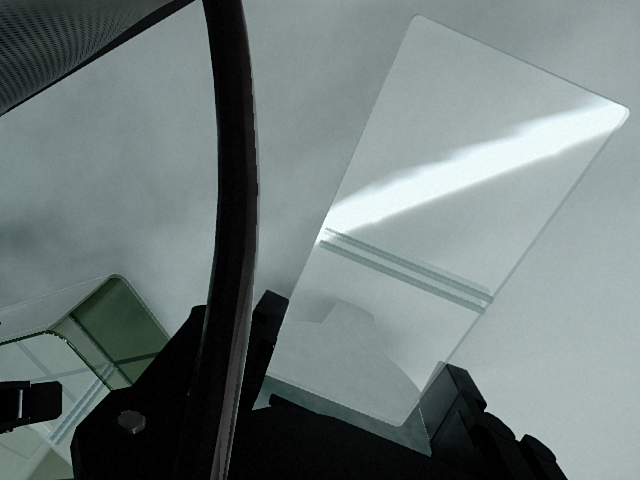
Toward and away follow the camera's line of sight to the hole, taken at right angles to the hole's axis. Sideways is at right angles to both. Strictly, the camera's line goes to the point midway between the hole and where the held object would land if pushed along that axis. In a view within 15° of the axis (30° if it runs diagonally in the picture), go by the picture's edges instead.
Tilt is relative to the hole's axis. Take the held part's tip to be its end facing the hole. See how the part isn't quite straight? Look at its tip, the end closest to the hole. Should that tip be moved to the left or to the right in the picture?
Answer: Left
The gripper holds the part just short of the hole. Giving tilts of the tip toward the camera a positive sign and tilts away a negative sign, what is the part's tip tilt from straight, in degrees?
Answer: +3°
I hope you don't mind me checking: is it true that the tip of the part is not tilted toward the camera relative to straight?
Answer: No
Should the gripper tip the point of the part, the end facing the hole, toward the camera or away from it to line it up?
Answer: Away from it
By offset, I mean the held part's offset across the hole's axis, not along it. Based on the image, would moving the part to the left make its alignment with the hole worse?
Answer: Yes
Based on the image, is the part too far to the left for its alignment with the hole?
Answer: Yes
